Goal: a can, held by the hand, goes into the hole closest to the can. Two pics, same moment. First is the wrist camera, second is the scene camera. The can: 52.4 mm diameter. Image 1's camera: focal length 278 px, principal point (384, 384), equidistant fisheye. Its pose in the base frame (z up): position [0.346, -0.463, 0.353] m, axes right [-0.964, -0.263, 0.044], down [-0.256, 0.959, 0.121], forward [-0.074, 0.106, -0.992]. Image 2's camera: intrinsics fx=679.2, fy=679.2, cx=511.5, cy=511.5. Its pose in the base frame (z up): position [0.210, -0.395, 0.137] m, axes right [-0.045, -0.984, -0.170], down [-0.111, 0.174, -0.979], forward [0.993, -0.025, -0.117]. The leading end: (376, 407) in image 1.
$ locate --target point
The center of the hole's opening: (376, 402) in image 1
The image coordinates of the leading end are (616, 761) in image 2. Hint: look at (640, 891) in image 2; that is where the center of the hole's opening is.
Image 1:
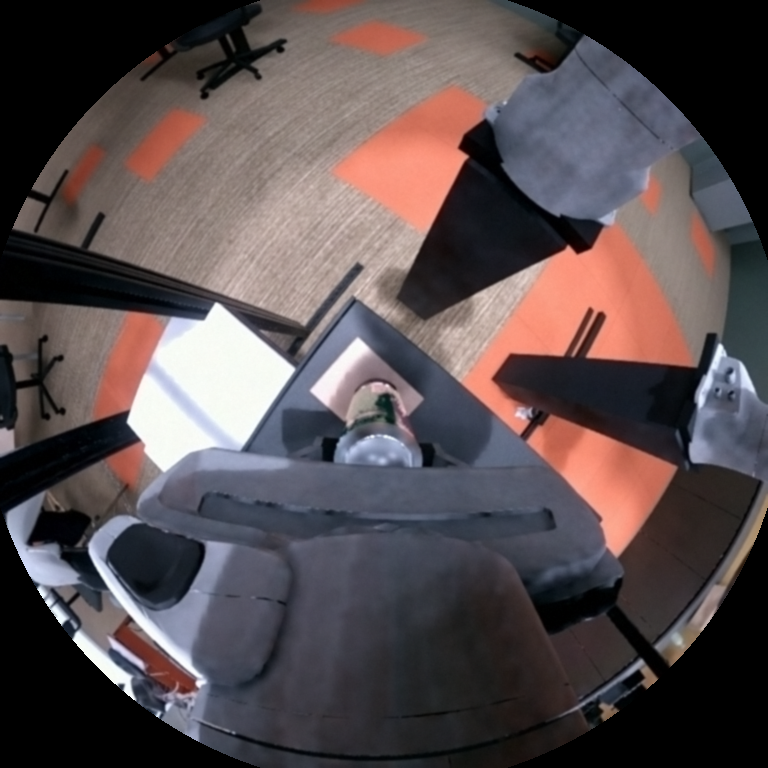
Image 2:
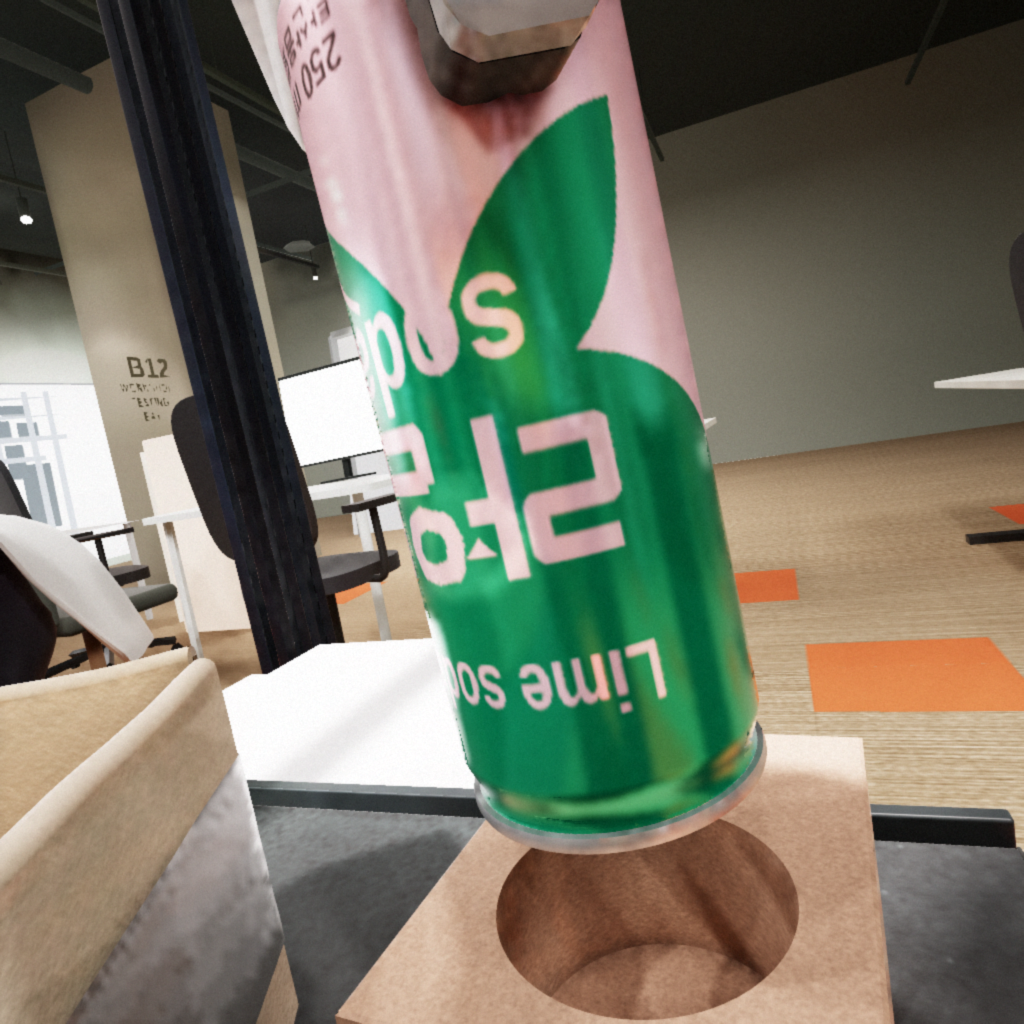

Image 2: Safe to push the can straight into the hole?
Not yet. Tilt the can's tail end 3 deg right, pivoting on its leading end. Shift the can 0.5 mm right. Then push it straight in.
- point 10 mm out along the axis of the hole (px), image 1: (376, 403)
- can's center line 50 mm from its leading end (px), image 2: (554, 492)
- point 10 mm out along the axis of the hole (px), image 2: (632, 841)
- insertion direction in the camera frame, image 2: [0.17, 0.98, 0.12]
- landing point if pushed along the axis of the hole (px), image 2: (637, 890)
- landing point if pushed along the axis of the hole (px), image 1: (376, 402)

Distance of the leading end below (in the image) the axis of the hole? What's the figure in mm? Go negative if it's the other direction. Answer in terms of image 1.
0.3

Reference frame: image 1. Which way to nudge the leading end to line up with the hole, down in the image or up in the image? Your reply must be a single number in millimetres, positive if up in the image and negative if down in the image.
0.3
